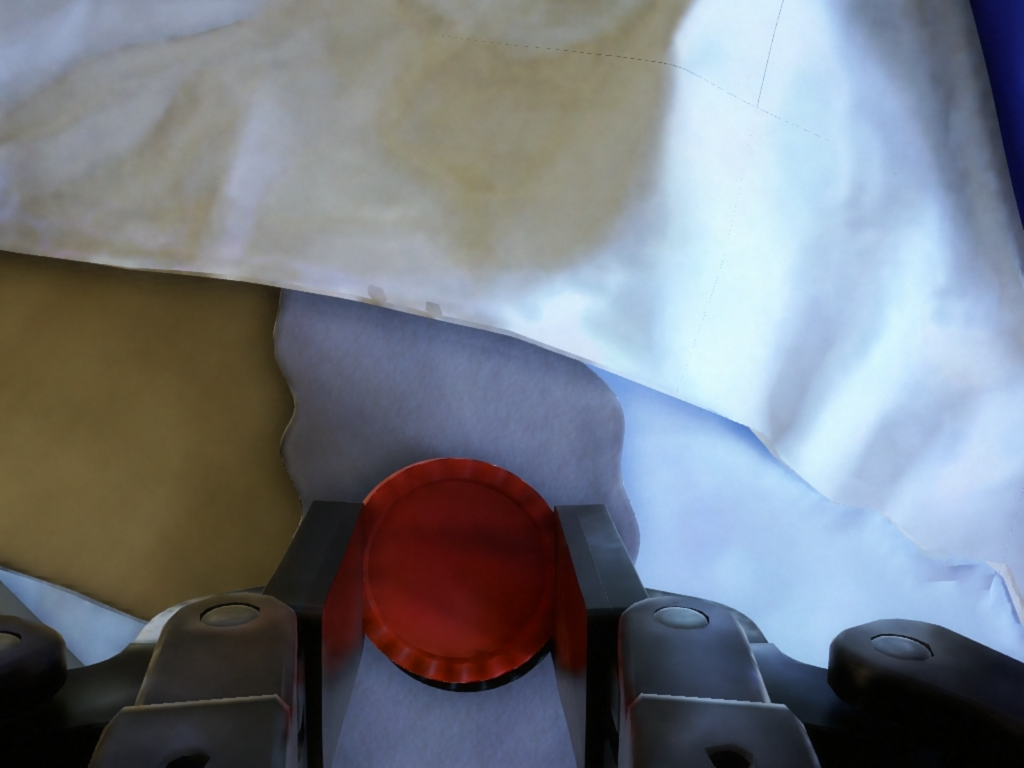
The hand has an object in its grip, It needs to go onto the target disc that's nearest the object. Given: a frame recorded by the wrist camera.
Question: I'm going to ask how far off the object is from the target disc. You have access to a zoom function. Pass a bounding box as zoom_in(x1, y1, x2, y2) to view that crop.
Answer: zoom_in(210, 338, 640, 768)
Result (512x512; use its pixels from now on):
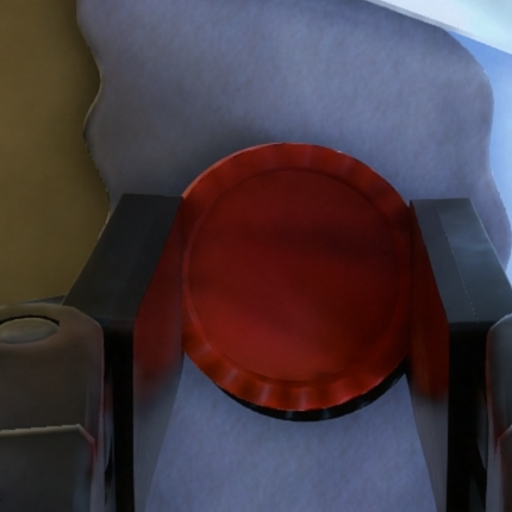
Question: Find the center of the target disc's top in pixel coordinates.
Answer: (306, 301)
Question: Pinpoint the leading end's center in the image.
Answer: (289, 270)
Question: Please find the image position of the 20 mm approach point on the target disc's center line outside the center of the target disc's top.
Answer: (305, 351)
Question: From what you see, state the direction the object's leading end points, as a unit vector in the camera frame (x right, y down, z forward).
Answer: [-0.05, 0.04, 1.00]
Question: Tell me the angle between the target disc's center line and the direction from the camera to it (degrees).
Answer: 15
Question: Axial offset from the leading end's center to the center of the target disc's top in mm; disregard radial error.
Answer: 3.9 mm
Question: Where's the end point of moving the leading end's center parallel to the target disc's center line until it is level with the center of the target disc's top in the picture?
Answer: (290, 262)
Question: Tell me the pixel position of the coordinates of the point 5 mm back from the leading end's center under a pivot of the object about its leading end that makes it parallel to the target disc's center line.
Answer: (289, 280)
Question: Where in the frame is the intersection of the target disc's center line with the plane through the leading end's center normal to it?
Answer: (306, 310)
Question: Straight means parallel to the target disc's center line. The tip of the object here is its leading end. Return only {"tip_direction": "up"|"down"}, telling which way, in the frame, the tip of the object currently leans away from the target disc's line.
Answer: {"tip_direction": "down"}
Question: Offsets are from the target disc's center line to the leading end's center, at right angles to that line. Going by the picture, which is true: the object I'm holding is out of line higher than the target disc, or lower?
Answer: higher
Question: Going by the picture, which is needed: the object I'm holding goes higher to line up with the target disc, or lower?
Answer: lower
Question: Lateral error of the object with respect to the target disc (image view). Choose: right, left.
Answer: Left
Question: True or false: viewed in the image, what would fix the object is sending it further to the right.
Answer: True
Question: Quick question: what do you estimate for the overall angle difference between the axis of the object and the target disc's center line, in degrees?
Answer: 5
